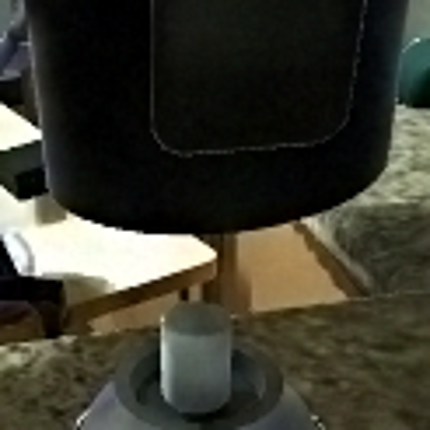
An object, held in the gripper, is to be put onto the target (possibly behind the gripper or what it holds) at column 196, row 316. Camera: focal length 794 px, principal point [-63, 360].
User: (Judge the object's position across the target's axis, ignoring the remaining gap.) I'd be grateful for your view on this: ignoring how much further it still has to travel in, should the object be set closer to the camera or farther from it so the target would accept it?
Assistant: closer
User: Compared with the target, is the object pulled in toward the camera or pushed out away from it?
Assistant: Pushed out
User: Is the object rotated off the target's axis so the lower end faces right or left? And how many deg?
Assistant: Right, 1°
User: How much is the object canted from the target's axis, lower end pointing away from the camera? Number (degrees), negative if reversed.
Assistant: 0
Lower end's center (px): [206, 160]
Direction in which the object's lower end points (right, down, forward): [0.19, 0.80, 0.56]
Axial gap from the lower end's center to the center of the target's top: 26.7 mm
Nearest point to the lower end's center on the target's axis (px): [197, 174]
